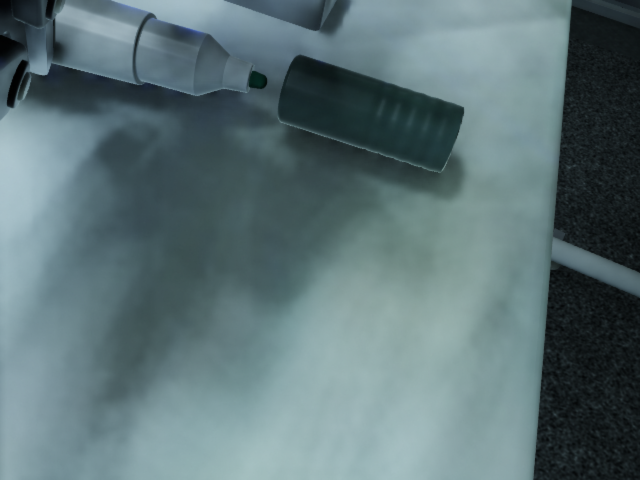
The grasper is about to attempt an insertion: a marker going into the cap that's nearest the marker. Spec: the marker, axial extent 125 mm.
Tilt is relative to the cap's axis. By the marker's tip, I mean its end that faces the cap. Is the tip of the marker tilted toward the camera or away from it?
away
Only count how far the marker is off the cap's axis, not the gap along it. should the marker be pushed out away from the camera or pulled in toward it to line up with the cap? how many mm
pushed out away from the camera, 2 mm
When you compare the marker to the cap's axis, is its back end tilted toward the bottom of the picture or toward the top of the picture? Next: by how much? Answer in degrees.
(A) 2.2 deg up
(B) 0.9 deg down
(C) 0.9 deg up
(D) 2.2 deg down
D
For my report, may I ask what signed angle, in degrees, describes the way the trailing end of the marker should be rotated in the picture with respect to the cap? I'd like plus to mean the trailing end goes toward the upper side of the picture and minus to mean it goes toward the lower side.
+2.2°
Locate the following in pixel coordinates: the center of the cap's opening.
(288, 88)
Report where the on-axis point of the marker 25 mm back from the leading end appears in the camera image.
(167, 55)
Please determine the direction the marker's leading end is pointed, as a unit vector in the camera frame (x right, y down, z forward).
[0.97, 0.26, 0.04]
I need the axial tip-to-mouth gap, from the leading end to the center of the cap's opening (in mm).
5 mm
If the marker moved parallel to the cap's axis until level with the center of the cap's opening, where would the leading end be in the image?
(286, 89)
